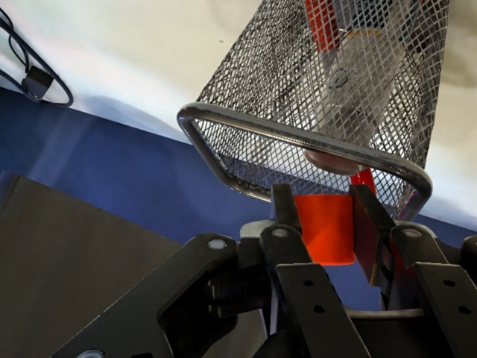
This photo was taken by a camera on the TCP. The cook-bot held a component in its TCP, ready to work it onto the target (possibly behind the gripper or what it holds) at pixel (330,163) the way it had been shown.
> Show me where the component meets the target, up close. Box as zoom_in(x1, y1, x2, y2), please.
zoom_in(220, 100, 420, 300)
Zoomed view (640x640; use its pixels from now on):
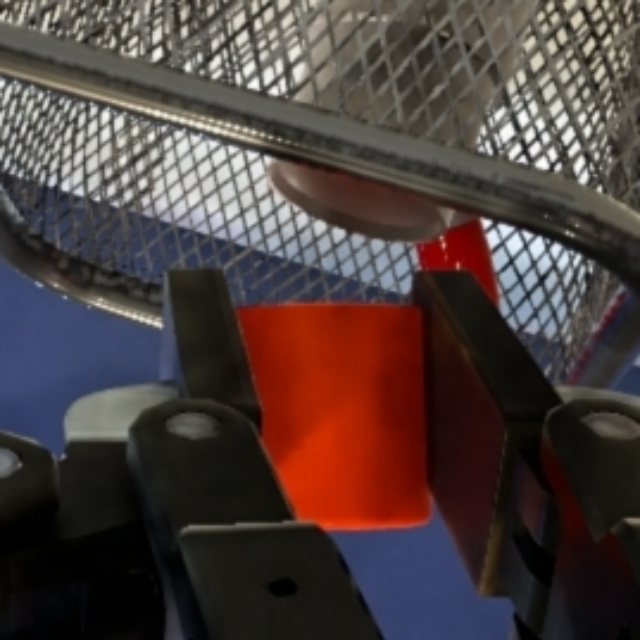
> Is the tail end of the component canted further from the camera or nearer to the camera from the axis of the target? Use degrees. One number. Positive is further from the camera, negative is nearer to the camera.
+10
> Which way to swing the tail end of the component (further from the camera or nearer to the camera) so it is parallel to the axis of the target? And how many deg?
nearer, 10 degrees
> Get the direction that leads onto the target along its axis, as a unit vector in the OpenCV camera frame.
[0.37, -0.90, 0.23]
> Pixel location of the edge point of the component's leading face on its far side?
(303, 321)
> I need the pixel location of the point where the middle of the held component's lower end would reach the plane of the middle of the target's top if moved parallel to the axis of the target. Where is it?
(352, 201)
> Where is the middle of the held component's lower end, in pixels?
(312, 312)
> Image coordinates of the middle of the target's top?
(353, 203)
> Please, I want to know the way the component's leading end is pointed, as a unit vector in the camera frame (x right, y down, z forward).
[0.00, -0.99, 0.13]
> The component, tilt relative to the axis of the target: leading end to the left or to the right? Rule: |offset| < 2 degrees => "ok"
left
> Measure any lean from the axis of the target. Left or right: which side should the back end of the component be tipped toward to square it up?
Left
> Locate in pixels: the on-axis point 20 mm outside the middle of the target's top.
(301, 349)
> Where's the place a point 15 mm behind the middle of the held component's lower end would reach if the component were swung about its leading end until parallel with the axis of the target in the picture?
(272, 426)
